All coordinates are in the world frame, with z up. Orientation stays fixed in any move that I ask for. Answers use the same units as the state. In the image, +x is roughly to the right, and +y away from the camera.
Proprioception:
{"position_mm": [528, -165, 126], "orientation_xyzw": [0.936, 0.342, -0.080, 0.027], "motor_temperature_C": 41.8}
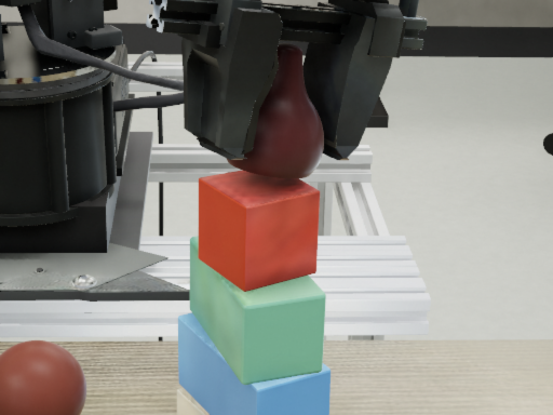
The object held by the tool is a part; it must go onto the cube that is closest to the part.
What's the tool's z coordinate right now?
126 mm
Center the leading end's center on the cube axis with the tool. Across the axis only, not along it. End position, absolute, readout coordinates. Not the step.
[525, -167, 126]
